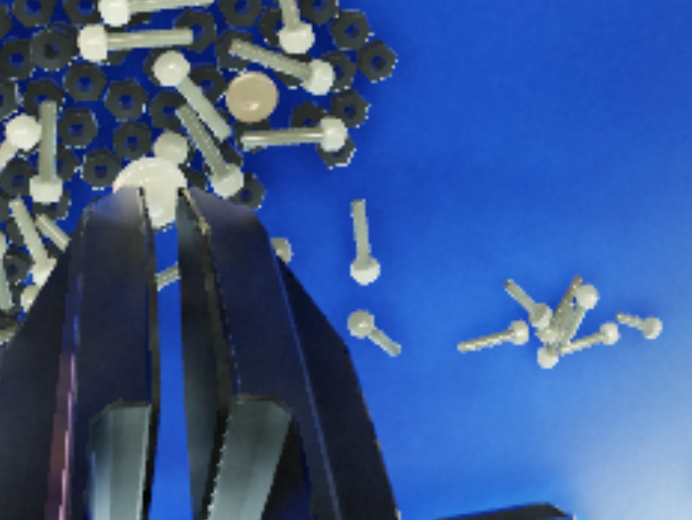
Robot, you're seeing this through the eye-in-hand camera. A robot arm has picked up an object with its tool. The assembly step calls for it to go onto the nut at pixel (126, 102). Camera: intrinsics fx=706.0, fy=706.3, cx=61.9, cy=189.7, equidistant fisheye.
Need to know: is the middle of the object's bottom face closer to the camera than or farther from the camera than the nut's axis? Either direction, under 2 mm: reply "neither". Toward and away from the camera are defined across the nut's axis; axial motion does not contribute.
farther
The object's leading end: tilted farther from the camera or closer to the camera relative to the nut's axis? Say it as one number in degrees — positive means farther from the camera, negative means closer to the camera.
1
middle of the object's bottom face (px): (150, 190)
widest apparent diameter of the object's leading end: 73 px
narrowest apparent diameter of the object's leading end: 64 px
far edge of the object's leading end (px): (154, 222)
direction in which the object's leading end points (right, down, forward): [0.05, -0.46, 0.89]
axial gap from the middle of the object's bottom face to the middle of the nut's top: 26.3 mm
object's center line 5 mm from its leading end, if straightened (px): (152, 206)
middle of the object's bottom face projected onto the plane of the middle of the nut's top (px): (140, 125)
